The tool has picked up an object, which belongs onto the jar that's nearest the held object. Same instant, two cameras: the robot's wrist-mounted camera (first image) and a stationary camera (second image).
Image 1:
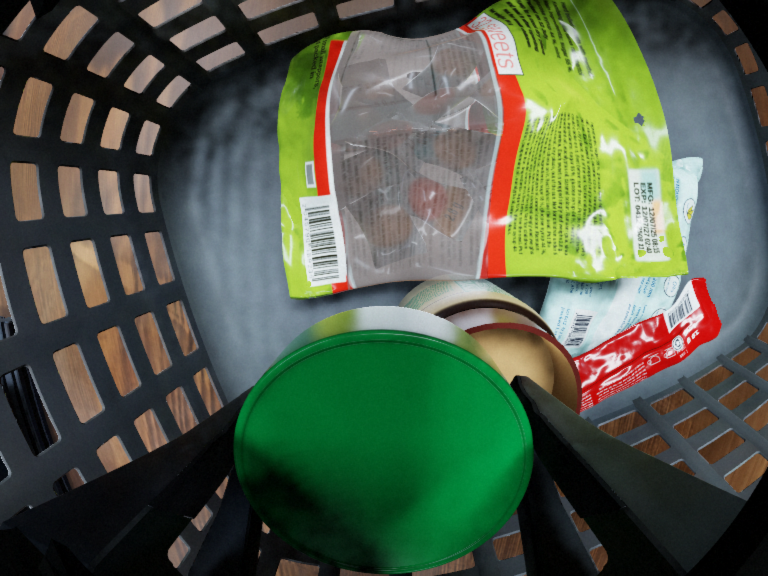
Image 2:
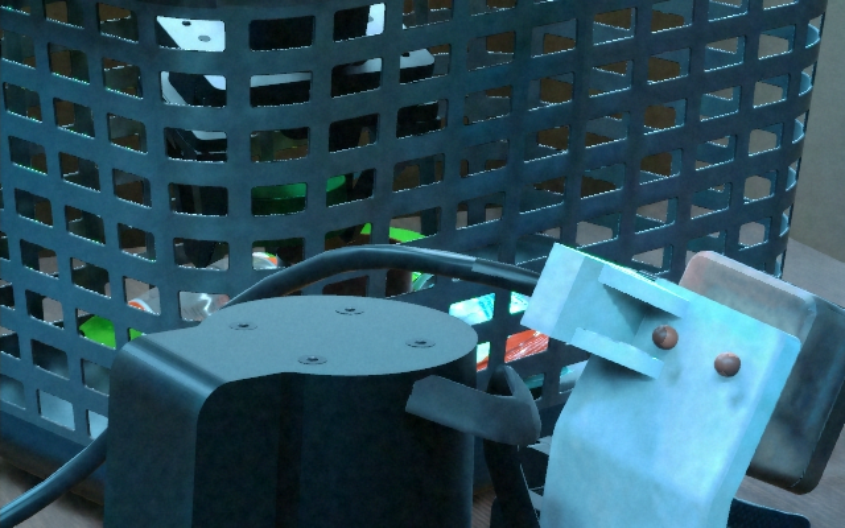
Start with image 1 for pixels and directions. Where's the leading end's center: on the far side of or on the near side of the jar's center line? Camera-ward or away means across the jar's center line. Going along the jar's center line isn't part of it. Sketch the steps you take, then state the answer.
Image 1: leading end at (384, 431), jar at (494, 417)
Image 2: leading end at (271, 227), jar at (344, 251)
Let g be the gap along the axis, d the offset away from image 1's camera, and s the offset to the right in image 1
s ≈ -30.2 mm
In image 1 it looks -8.9 mm out along the axis: 0.54 g + 0.82 d + 0.2 s = -8.9
In image 2 it looks 10.2 mm out along the axis: 0.96 g - 0.22 d + 0.18 s = 10.2
Solving: g = 13.5 mm, d = -12.3 mm
So: Near side

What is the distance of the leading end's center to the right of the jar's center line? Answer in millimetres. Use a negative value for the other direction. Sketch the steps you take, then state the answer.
Leading end at (384, 431), jar at (494, 417)
Gap along the axis ≈ 13.6 mm
Pushed straight on, it lands at (385, 407)
Its miss has a component of 103.7 px left
Scale that way ≈ 3.43 px/mm
Offset = 103.7 / 3.43 = 30.2 mm
So: -30.2

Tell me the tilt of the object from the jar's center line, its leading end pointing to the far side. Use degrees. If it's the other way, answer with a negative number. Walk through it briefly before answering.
Leading end at (384, 431)
20 mm back along its center line: (382, 477)
If it were straight, that would be at (383, 479)
The difference has a component of 2.3 px to the near side
At about 3.71 px/mm, that's 2.3 / 3.71 = 0.6 mm
Its rear end leans asin(0.6 / 20) = 2° that way, so its leading end points to the far side
So: 2

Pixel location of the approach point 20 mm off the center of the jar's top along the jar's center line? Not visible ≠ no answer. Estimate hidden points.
(512, 453)

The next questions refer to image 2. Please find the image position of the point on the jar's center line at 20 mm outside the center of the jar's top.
(344, 206)

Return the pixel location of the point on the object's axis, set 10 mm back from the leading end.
(270, 204)

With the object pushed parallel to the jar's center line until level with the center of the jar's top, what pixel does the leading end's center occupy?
(271, 257)
